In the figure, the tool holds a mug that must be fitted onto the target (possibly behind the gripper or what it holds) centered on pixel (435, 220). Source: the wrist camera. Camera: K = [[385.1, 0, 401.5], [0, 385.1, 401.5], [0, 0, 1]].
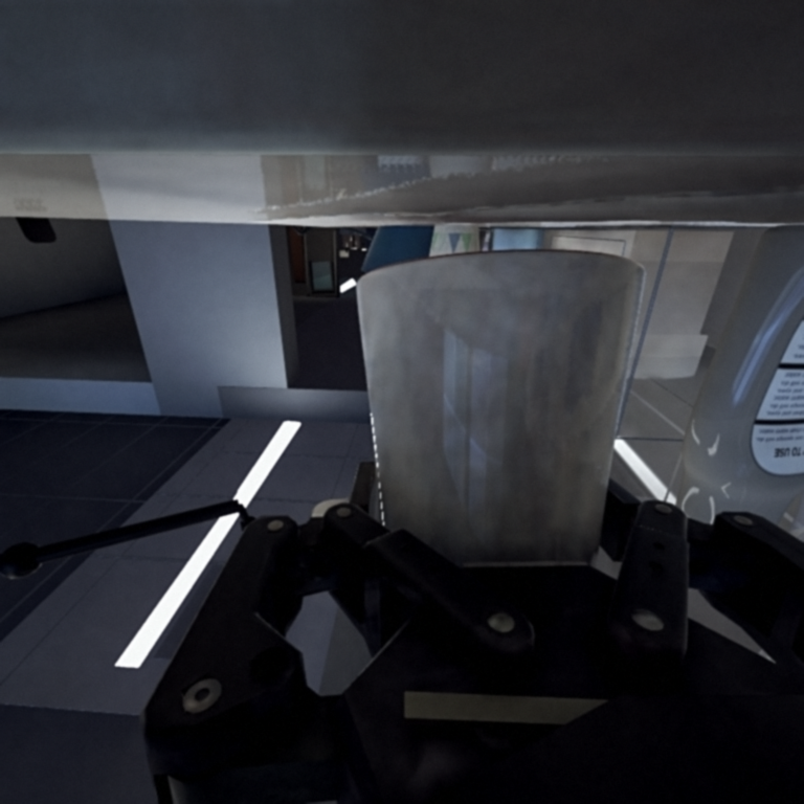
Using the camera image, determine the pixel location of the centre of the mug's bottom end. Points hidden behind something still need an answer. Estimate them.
(489, 280)
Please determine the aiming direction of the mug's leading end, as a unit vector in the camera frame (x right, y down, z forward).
[-0.01, -0.99, -0.15]
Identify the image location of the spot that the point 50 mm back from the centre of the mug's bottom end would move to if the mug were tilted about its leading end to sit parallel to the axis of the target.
(475, 415)
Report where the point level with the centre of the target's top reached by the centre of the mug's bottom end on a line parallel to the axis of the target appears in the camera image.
(495, 221)
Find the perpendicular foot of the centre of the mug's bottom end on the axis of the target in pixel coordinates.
(432, 276)
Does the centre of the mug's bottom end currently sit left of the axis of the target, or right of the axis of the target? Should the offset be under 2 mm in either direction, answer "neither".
Right
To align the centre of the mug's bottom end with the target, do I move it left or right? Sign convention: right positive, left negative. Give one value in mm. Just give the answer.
-19
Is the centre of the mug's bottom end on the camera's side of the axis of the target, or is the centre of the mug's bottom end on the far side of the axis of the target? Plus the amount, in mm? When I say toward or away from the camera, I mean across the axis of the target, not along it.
Hard to tell from this view: probably between 7 mm to the camera's side and 13 mm to the far side. I'd look again from closer, or from another side.
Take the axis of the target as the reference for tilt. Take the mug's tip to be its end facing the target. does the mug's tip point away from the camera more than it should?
yes
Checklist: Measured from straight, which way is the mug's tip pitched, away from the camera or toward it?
The tip is pitched 15.5° away from the camera.
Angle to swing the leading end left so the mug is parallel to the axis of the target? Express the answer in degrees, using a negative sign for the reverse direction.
-3.7
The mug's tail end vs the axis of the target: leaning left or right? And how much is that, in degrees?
Right, 3.7°
